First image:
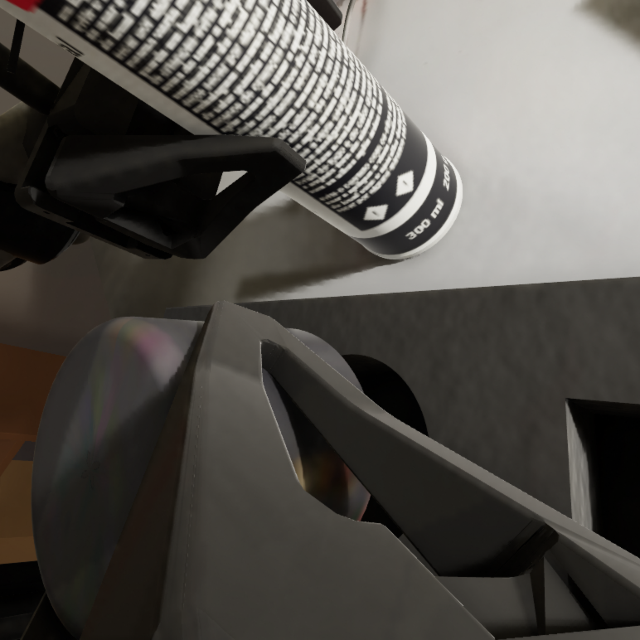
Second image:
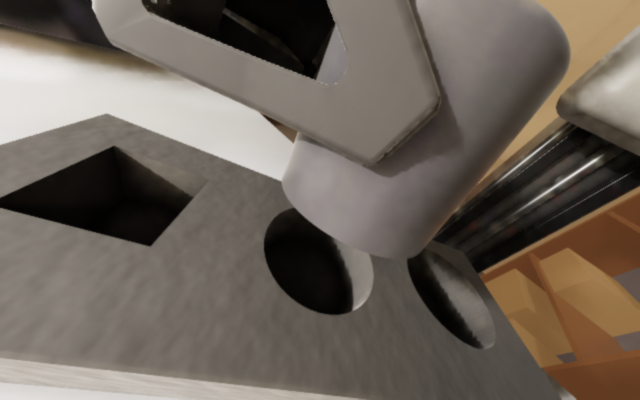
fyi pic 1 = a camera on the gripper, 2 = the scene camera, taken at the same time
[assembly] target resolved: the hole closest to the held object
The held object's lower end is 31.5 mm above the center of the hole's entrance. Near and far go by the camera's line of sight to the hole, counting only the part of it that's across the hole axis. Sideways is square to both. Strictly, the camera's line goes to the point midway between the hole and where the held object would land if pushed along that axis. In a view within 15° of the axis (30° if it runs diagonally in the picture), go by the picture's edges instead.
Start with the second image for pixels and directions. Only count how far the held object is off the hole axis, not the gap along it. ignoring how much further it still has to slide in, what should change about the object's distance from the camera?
make it farther
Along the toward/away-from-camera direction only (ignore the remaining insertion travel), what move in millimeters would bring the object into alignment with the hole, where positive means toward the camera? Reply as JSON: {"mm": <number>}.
{"mm": -2.0}
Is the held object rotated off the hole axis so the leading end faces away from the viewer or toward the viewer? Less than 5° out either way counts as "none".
toward
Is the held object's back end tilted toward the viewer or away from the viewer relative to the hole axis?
away
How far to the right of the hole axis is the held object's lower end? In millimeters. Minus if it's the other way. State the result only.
-2.2
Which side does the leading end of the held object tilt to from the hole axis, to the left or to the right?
right
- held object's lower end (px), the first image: (282, 435)
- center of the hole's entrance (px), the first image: (344, 445)
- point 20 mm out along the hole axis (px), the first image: (302, 440)
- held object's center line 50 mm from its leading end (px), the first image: (93, 469)
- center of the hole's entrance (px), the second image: (323, 249)
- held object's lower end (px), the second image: (352, 201)
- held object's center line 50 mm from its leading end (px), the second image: (440, 42)
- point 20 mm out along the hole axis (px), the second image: (344, 222)
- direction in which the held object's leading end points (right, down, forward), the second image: [-0.37, 0.82, 0.43]
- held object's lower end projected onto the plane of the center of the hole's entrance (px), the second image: (317, 249)
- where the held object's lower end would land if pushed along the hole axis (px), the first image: (353, 444)
